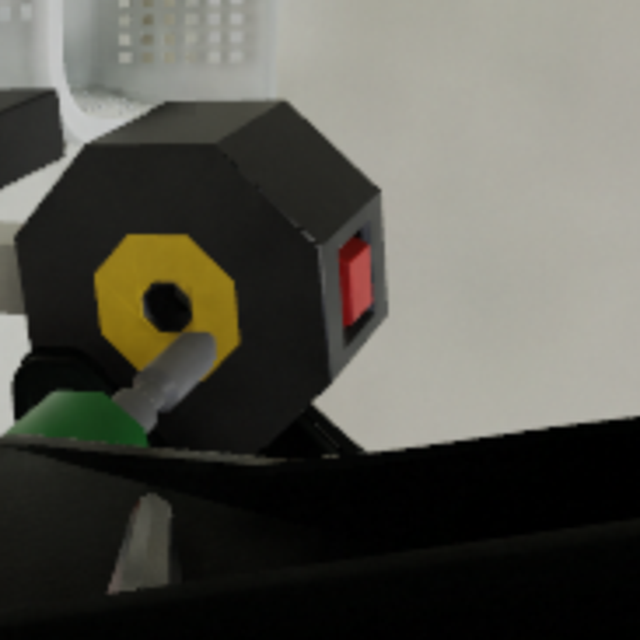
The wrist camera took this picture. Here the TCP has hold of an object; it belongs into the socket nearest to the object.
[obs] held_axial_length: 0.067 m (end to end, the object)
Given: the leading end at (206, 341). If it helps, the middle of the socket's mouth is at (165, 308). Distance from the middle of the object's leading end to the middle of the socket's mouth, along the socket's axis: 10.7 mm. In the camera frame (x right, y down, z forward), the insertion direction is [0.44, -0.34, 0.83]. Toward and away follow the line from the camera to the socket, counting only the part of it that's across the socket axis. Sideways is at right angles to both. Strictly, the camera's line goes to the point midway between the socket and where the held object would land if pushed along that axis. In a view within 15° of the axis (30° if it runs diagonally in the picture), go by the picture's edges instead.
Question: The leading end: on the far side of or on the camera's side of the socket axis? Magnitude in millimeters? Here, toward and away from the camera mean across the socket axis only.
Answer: Camera's side, 8 mm
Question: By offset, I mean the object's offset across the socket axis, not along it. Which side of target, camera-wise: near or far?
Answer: Near.
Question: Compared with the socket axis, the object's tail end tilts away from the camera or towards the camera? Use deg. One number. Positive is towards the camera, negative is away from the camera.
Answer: 0
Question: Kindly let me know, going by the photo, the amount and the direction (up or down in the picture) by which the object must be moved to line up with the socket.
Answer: Up, 7 mm
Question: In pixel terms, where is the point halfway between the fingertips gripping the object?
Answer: (86, 532)
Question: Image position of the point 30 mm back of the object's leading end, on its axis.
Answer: (105, 438)
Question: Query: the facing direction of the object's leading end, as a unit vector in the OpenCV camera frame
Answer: [0.43, -0.35, 0.83]
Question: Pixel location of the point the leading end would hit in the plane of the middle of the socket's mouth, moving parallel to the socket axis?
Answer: (236, 312)
